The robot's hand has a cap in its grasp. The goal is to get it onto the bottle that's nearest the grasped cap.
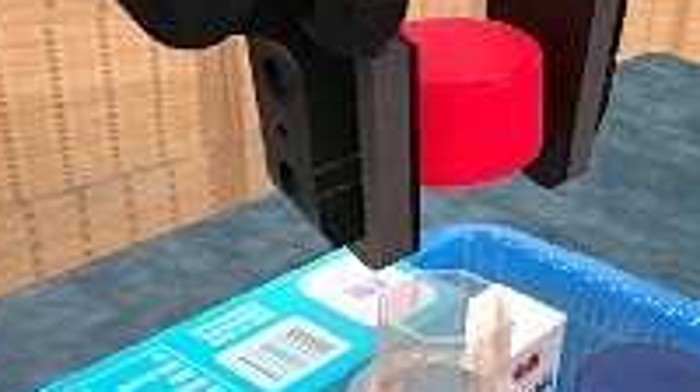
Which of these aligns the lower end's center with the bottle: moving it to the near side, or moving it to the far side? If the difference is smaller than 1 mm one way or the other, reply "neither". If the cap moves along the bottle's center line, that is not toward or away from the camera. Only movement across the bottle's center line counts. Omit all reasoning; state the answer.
Near side
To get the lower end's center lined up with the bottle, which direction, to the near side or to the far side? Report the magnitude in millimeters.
Near side, 3.8 mm
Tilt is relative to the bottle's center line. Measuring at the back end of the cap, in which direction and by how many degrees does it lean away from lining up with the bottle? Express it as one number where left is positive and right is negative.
+8°
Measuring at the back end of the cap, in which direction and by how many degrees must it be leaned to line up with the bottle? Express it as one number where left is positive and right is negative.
-8°
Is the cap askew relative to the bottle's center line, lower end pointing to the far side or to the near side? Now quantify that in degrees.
Far side, 5 degrees
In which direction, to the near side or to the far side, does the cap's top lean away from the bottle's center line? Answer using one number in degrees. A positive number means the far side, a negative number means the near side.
-5
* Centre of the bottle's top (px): [446, 303]
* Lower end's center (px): [450, 146]
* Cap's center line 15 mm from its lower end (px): [444, 56]
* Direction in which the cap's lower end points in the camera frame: [-0.02, 0.83, 0.56]
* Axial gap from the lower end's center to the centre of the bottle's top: 27.2 mm
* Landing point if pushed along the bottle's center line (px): [437, 291]
